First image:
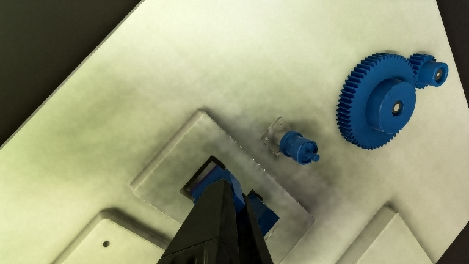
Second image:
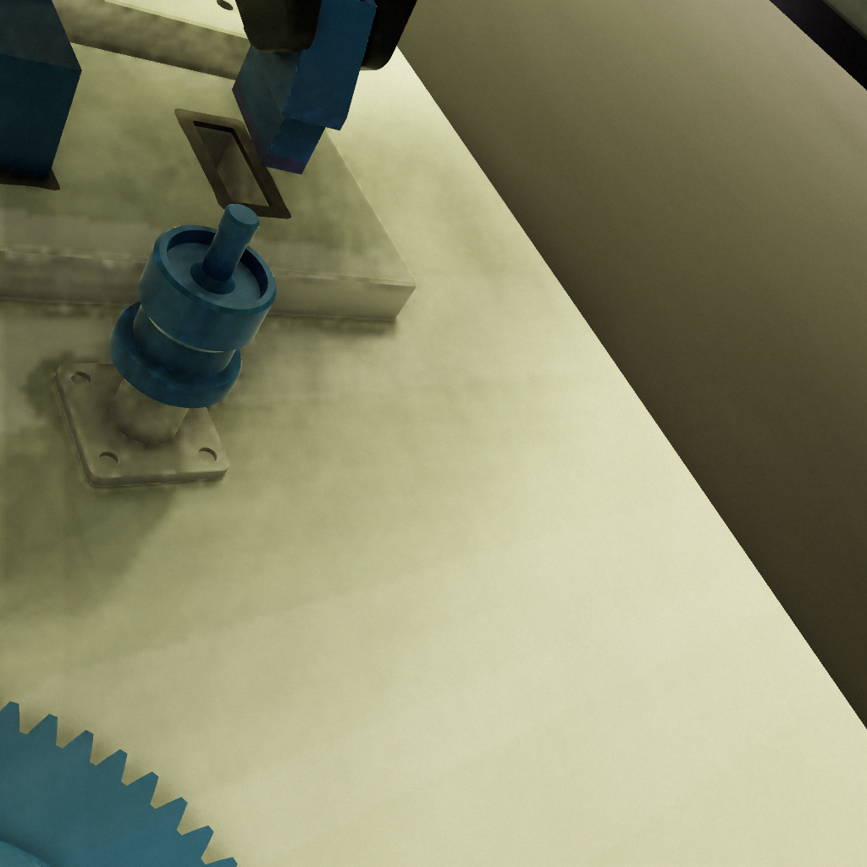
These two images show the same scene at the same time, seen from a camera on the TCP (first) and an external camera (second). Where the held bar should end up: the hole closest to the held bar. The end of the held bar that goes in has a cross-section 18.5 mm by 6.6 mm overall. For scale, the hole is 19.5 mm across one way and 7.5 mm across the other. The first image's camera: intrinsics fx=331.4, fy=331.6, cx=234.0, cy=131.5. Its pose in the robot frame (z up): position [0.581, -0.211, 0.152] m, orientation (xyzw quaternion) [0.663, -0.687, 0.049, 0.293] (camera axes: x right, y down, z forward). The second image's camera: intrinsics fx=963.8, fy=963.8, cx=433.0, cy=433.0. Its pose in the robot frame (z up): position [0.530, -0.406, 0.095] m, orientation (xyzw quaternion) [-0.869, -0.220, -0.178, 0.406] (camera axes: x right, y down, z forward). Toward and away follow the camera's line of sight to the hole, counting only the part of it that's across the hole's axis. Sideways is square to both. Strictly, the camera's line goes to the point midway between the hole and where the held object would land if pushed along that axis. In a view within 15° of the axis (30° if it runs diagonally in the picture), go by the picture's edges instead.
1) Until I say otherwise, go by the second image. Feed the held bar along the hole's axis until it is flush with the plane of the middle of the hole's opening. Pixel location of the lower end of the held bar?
(248, 168)
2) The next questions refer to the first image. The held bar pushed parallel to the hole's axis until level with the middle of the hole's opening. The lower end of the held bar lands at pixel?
(201, 175)
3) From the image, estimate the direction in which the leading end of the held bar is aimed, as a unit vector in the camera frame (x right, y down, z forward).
[-0.48, -0.32, 0.82]
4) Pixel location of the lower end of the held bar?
(207, 181)
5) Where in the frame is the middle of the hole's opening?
(203, 179)
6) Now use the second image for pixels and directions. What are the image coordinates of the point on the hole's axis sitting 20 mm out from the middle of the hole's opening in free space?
(283, 51)
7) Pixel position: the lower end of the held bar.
(266, 131)
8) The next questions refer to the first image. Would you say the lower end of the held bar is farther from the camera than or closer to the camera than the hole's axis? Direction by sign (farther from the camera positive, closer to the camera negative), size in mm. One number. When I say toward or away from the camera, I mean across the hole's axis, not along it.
-2.6
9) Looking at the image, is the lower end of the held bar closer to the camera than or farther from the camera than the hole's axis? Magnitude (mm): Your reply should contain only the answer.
closer, 2.6 mm
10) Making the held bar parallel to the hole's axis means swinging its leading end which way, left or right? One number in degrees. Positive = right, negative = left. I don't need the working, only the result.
1
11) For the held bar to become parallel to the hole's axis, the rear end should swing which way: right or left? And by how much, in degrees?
left, 1 degree
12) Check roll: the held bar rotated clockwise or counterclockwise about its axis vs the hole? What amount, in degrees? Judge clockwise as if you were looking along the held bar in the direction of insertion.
clockwise, 5 degrees
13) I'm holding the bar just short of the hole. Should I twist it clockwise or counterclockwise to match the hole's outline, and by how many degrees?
Counterclockwise, 5 degrees.
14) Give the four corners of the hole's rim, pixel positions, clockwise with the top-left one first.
(211, 160), (220, 168), (195, 197), (185, 190)
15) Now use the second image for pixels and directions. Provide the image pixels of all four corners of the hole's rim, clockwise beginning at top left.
(191, 119), (233, 127), (275, 207), (231, 201)
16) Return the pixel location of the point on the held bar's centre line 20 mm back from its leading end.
(320, 15)
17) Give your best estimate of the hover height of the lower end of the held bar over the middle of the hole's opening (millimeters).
7.2 mm
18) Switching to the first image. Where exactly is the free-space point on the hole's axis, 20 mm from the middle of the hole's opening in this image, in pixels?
(220, 198)
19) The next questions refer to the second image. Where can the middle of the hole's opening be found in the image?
(232, 163)
